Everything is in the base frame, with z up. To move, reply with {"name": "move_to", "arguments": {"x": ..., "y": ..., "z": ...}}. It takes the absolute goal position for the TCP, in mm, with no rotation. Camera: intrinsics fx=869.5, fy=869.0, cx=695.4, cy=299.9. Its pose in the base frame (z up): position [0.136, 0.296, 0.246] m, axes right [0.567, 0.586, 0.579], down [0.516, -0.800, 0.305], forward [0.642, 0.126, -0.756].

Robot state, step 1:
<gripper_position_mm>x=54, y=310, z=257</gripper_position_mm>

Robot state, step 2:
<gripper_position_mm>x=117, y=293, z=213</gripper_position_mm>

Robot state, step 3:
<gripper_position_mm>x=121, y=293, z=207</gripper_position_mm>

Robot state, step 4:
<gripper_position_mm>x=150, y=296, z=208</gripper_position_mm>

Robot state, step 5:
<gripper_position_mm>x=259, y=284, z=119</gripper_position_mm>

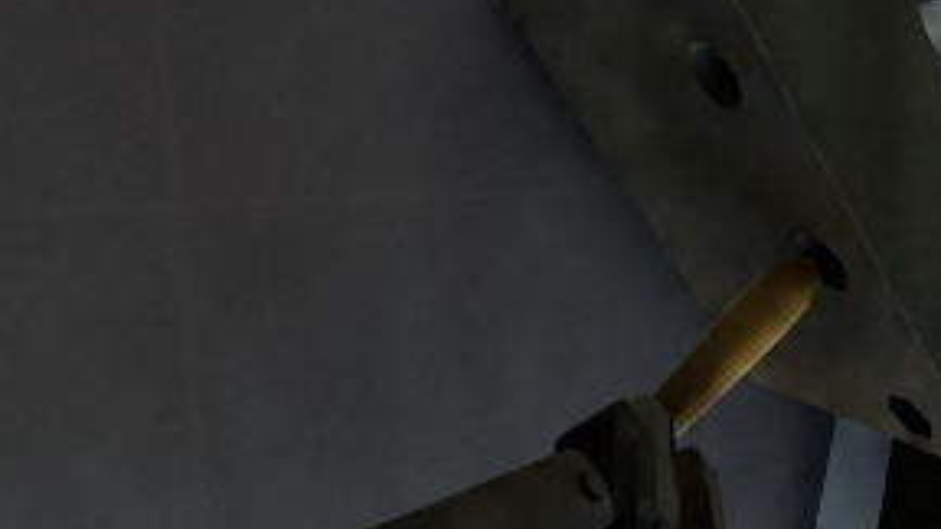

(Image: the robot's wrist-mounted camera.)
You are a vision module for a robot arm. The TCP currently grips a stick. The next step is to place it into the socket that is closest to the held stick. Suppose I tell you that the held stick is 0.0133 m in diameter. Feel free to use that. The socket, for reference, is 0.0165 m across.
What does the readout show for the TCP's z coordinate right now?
119
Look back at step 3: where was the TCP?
x=121, y=293, z=207
